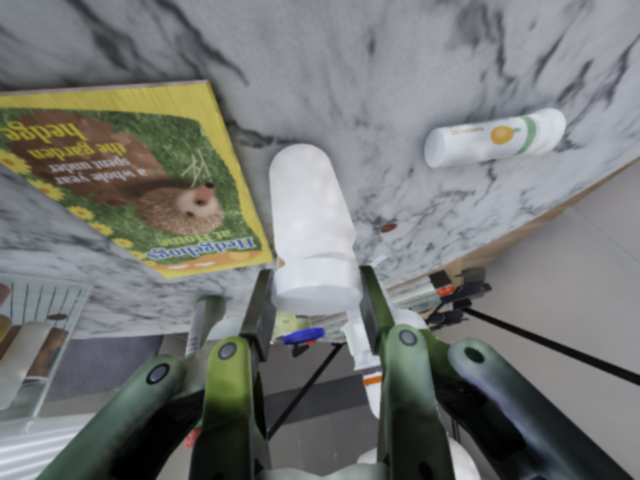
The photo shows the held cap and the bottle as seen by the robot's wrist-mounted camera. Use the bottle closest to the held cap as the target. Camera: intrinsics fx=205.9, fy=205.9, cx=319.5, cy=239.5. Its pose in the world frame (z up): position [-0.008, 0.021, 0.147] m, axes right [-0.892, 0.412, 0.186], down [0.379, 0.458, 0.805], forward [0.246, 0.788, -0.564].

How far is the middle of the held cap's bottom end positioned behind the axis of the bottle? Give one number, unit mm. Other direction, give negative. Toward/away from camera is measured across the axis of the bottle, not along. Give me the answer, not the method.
-4.6
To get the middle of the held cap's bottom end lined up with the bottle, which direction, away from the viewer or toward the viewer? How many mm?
4.6 mm away
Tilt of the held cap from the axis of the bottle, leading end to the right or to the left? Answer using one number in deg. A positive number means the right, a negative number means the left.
8
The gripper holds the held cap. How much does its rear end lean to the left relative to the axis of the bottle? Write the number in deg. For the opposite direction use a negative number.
8
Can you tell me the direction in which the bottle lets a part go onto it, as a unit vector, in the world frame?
[0.00, 0.00, -1.00]
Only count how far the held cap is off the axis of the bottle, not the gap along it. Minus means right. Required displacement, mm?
-3.5 mm
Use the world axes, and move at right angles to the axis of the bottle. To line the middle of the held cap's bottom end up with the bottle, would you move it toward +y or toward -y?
+y
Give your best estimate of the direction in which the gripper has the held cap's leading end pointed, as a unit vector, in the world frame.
[-0.13, 0.06, -0.99]
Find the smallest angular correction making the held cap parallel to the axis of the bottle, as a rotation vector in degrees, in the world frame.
[-3, -7, 0]
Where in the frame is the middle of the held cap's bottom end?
(317, 279)
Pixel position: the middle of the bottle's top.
(322, 271)
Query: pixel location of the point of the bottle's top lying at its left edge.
(287, 279)
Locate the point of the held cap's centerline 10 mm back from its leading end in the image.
(318, 297)
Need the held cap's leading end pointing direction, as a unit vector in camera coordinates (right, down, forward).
[-0.05, -0.82, 0.57]
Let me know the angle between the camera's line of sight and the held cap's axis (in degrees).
66
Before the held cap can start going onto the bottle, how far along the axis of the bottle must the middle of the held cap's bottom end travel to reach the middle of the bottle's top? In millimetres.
6.1 mm
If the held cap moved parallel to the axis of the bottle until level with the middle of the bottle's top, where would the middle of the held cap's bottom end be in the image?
(315, 269)
